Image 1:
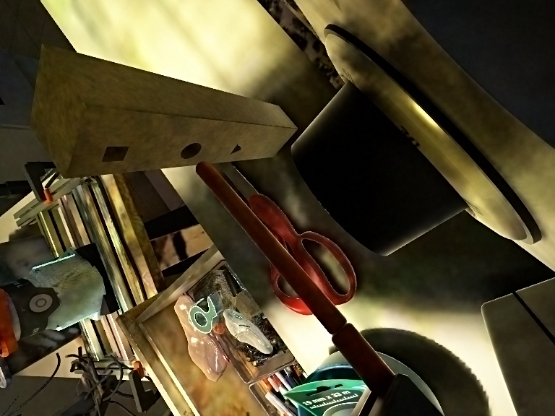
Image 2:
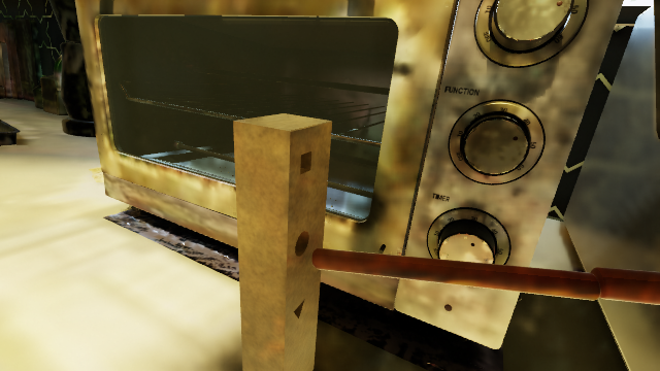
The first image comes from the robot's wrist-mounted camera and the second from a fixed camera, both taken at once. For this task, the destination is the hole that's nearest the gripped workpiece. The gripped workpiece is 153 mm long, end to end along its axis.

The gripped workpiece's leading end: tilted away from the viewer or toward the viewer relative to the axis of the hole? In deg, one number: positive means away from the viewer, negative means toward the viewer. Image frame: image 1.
+14

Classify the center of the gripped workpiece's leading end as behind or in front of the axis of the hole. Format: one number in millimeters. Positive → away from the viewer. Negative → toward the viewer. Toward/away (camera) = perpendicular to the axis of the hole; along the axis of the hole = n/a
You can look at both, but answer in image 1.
+4.1

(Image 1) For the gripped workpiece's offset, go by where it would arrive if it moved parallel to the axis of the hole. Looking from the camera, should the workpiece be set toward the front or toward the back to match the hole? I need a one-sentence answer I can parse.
It should be set toward the front.
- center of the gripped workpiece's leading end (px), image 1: [201, 166]
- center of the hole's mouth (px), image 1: [191, 151]
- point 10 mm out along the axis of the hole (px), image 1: [202, 165]
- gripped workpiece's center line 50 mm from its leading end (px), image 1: [257, 232]
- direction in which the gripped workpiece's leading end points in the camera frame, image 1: [-0.63, -0.69, 0.36]
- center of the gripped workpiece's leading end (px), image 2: [314, 257]
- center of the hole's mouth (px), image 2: [302, 243]
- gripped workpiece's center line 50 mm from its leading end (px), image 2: [433, 269]
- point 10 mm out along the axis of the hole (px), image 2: [321, 250]
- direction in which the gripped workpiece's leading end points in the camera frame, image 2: [-0.95, -0.02, 0.30]
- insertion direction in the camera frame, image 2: [-0.89, -0.22, 0.41]
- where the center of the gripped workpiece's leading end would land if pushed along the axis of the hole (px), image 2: [298, 252]
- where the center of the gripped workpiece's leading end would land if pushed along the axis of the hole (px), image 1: [192, 154]
